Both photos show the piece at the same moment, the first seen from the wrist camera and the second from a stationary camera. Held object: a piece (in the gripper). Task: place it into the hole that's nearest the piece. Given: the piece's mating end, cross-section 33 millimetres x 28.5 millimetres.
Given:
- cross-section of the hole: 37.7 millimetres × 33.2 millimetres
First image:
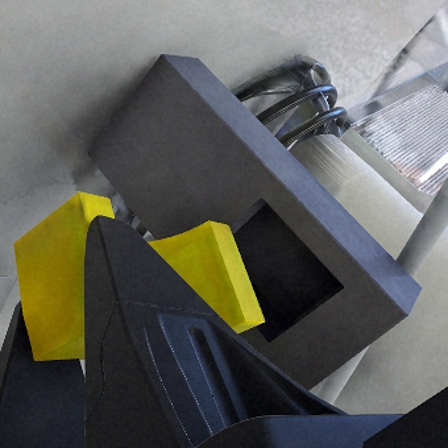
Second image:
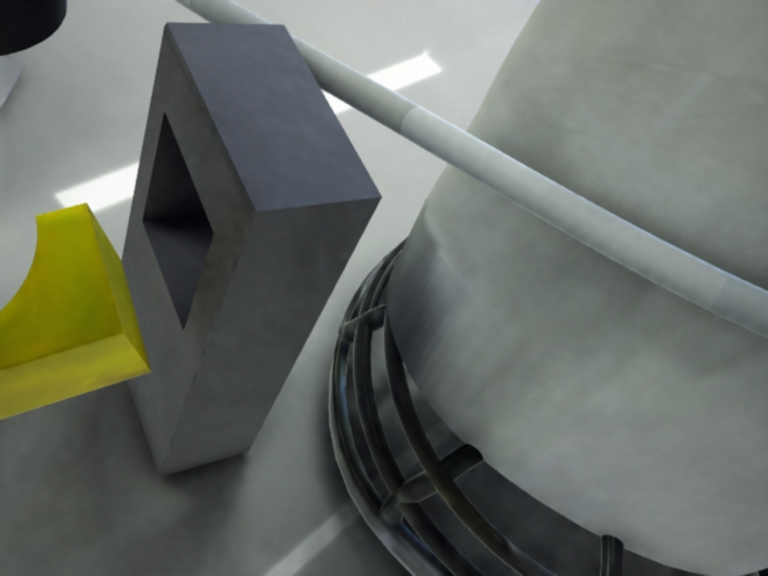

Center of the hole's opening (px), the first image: (266,271)
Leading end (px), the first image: (212,289)
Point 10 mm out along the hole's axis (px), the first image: (254,279)
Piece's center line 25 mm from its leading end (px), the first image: (158,284)
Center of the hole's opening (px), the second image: (174,225)
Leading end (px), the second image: (122,292)
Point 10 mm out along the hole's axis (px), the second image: (129,230)
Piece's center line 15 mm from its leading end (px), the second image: (51,313)
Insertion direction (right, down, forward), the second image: [0.83, -0.16, 0.53]
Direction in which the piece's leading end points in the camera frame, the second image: [0.94, -0.29, 0.20]
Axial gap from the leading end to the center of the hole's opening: 14.1 mm
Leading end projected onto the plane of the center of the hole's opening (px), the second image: (185,282)
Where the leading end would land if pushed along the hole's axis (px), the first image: (231,277)

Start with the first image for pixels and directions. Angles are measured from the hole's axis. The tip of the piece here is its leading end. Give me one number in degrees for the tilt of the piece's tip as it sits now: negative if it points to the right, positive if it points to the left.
-12°

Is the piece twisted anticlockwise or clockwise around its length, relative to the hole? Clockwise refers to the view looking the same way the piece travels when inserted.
Clockwise

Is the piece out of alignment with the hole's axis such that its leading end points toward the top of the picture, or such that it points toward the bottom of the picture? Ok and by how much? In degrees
Down, 17 deg

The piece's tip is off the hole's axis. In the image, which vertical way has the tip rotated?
Down

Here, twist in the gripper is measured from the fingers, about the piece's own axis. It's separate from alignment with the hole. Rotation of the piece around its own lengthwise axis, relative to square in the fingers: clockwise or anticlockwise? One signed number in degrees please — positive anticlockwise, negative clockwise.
-10

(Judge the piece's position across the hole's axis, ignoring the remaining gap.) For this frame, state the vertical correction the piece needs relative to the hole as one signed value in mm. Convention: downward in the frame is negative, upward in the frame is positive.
+4.2 mm

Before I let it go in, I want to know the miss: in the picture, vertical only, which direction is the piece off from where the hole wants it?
Down

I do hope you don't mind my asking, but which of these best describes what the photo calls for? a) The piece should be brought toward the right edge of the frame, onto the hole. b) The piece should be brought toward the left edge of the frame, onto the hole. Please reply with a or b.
a

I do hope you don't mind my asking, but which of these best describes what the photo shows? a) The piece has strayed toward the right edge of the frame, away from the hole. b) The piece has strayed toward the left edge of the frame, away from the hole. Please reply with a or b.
b
